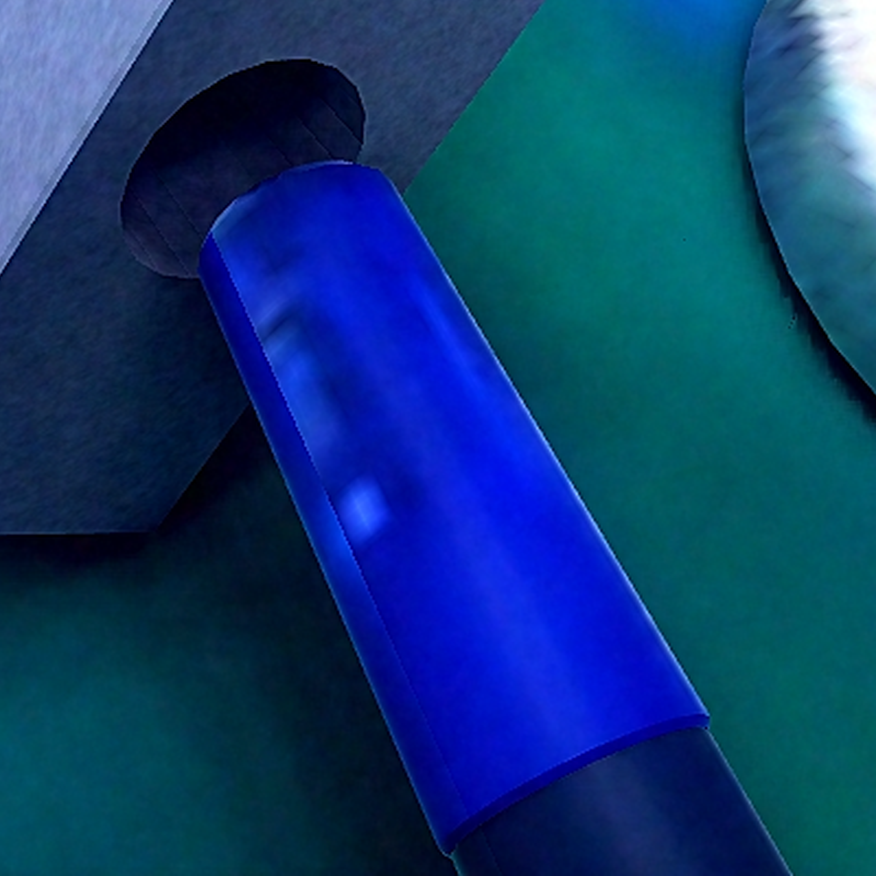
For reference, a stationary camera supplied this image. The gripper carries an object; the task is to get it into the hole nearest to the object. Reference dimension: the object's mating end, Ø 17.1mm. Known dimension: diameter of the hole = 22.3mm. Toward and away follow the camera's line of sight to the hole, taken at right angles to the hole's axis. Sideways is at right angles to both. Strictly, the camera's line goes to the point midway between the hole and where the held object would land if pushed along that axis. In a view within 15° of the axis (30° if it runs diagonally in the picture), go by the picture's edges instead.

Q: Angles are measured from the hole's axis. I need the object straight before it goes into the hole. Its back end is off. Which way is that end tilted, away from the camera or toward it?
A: Away from the camera.

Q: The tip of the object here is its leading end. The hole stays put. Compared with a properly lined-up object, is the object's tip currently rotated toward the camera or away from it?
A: The tip is rotated 4° toward the camera.

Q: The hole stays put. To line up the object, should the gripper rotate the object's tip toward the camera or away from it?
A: Rotate the tip 4° away from the camera.

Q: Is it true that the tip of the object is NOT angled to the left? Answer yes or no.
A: yes

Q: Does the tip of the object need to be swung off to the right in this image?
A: No.
